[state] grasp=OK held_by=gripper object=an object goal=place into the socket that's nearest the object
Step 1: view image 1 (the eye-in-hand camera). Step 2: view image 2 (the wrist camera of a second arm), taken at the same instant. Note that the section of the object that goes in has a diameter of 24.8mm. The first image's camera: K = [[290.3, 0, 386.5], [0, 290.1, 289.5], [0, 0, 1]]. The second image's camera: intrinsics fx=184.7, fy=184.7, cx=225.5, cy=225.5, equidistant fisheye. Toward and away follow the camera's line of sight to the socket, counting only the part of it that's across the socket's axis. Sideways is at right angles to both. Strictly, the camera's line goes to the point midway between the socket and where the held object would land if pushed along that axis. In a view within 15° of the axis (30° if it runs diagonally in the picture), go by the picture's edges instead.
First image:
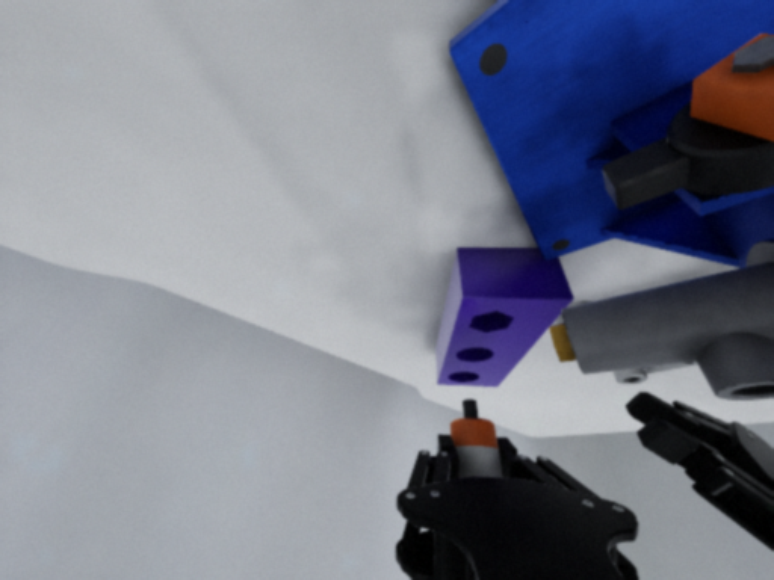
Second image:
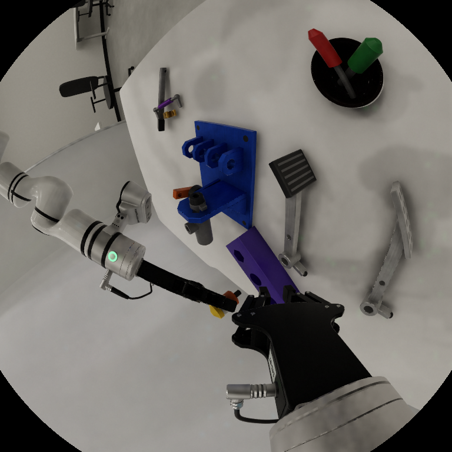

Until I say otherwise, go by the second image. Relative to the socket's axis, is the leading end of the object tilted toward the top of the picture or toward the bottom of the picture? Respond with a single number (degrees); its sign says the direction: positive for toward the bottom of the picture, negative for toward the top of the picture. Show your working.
Leading end at (239, 291)
50 mm back along its center line: (215, 311)
If it were straight, that would be at (215, 311)
The difference has a component of 0.2 px toward the top of the picture
At about 0.65 px/mm, that's 0.2 / 0.65 = 0.3 mm
Its rear end leans asin(0.3 / 50) = 0° that way
So: 0
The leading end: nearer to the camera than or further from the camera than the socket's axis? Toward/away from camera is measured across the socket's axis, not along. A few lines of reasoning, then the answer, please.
The second image: leading end at (239, 291), socket at (255, 279)
The first image: leading end at (469, 400), socket at (474, 355)
Let g be the gap along the axis, d the offset away from the second image's camera, and s the offset downward in the second image
s ≈ -2.2 mm
In the second image it looks 31.8 mm out along the axis: 0.91 g + 0.42 d = 31.8
In the first image it looks -6.8 mm across the axis (right is positive): -1.0 d + 0.03 s = -6.8
Solving: g = 31.8 mm, d = 6.7 mm
So: further
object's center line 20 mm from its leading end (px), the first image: (472, 434)
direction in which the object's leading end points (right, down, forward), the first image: [0.05, -0.81, 0.58]
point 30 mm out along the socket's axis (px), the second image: (242, 291)
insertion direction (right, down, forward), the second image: [0.75, -0.48, 0.46]
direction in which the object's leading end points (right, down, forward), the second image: [0.75, -0.47, 0.46]
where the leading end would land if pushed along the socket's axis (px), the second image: (253, 279)
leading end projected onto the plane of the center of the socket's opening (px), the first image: (464, 354)
